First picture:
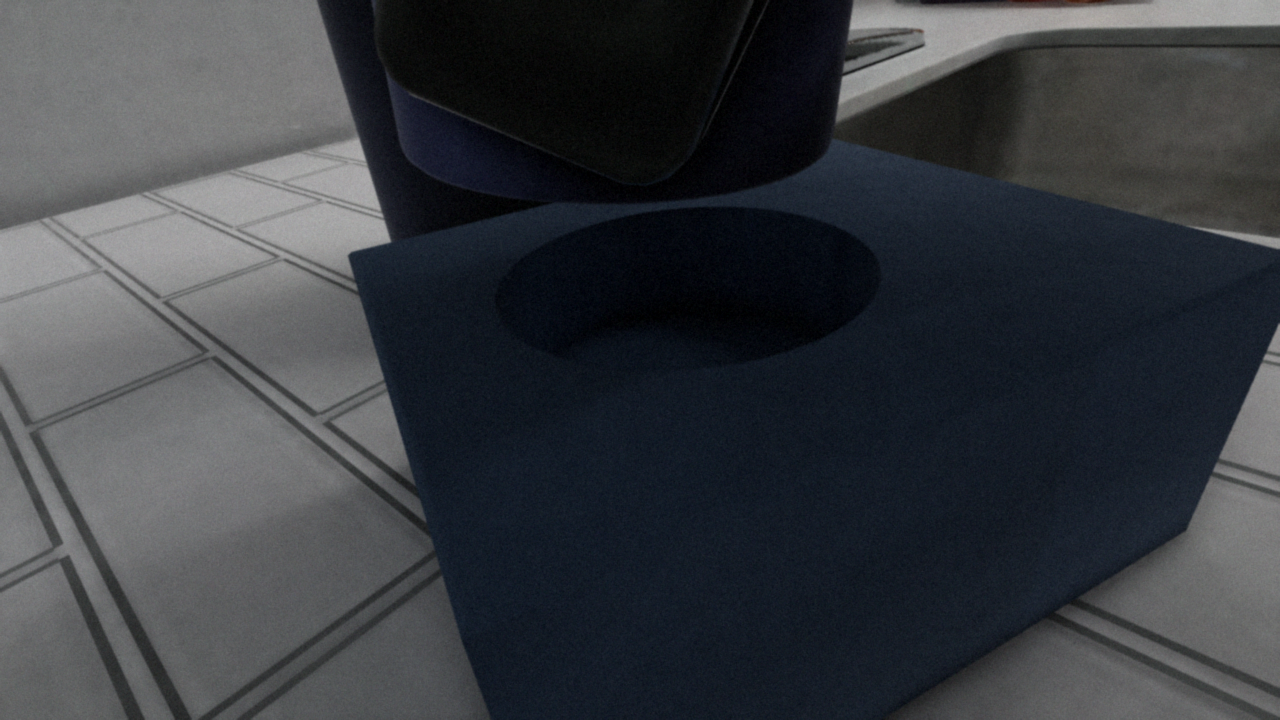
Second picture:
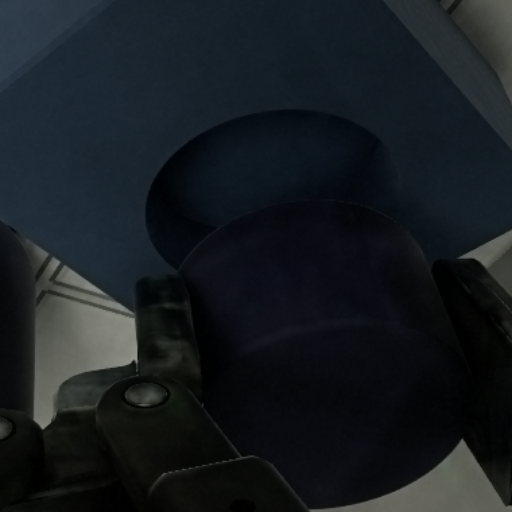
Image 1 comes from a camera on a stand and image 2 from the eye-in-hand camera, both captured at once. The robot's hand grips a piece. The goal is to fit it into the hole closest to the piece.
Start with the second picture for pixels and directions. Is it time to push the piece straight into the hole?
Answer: Not yet. Tilt the piece's tail end 5 degrees farther from the camera, pivoting on its leading end. Move the piece 1.0 mm left and 5.6 mm closer to the camera. Then slide it straight in.
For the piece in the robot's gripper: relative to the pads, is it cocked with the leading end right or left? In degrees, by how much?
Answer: 0 degrees
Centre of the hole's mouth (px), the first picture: (682, 269)
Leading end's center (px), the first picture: (618, 136)
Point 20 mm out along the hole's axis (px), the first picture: (669, 85)
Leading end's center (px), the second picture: (295, 297)
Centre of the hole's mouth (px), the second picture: (271, 208)
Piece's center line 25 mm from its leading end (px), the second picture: (324, 414)
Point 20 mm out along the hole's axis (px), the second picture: (289, 296)
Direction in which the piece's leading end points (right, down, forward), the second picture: [-0.01, -0.66, 0.75]
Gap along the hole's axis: 15.8 mm
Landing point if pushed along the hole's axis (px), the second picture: (281, 229)
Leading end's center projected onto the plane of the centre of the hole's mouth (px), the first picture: (634, 277)
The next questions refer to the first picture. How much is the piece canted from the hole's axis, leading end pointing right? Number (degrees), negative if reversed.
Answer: -5
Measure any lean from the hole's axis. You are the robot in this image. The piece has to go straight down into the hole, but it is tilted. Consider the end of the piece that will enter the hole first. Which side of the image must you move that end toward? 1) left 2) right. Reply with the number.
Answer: 2
